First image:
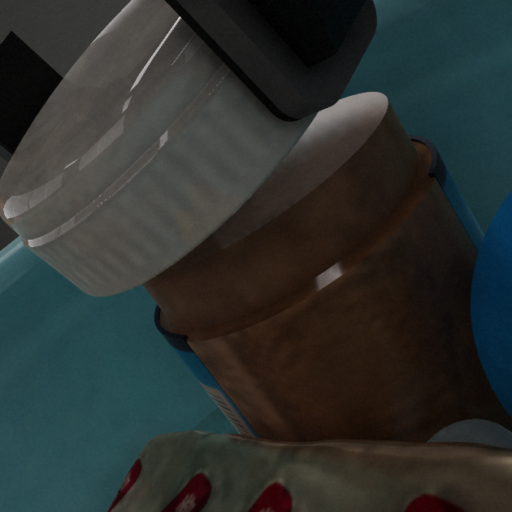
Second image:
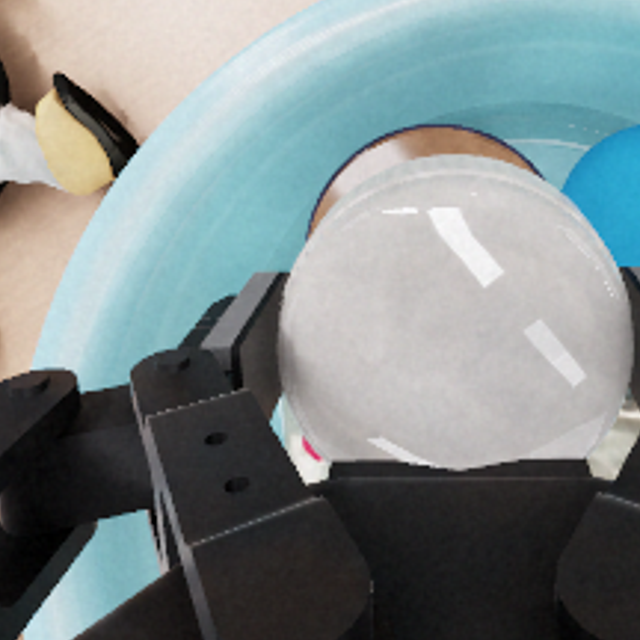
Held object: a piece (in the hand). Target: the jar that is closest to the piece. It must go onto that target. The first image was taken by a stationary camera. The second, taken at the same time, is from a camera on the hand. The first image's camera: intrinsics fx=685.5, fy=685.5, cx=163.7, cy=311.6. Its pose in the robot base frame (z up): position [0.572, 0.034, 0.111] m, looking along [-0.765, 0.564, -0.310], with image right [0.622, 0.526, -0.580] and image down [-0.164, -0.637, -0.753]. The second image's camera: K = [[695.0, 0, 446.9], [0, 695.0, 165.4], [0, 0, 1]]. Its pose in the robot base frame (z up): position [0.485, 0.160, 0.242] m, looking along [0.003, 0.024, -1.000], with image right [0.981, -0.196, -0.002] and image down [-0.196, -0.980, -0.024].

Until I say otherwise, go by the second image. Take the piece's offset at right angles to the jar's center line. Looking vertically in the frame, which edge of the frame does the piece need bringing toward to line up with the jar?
The top edge
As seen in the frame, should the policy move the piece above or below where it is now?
Above
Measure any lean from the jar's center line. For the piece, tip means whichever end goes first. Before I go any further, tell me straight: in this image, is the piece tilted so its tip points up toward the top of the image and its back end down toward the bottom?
Yes
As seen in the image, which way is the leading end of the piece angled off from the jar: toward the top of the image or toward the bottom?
top
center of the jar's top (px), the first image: [249, 182]
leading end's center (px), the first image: [199, 152]
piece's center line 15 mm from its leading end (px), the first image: [143, 97]
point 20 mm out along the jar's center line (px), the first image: [195, 101]
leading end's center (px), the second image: [454, 310]
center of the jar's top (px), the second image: [436, 262]
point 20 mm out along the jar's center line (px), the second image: [434, 273]
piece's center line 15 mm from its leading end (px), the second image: [455, 342]
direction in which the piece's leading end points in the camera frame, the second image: [0.00, -0.21, 0.98]
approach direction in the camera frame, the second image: [0.00, 0.02, 1.00]
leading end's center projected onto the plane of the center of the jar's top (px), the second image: [453, 300]
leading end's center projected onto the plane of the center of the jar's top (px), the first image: [235, 204]
